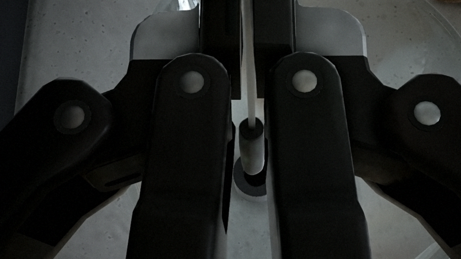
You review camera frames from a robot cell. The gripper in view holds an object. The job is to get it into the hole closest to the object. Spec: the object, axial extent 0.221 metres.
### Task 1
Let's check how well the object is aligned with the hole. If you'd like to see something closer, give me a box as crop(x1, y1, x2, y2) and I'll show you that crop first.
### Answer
crop(210, 120, 310, 220)
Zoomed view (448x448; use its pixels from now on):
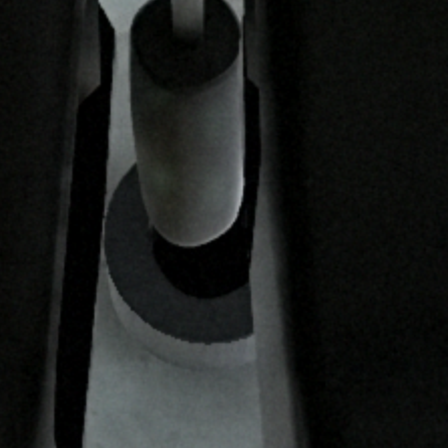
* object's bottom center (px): (191, 201)
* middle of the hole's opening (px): (209, 236)
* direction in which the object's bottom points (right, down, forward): [0.04, 0.27, 0.96]
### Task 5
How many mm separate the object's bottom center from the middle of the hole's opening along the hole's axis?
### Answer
Unclear from nearly end-on: about 22 to 56 mm. A side view would settle it.
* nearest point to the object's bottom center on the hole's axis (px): (213, 197)
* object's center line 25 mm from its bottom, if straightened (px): (193, 160)
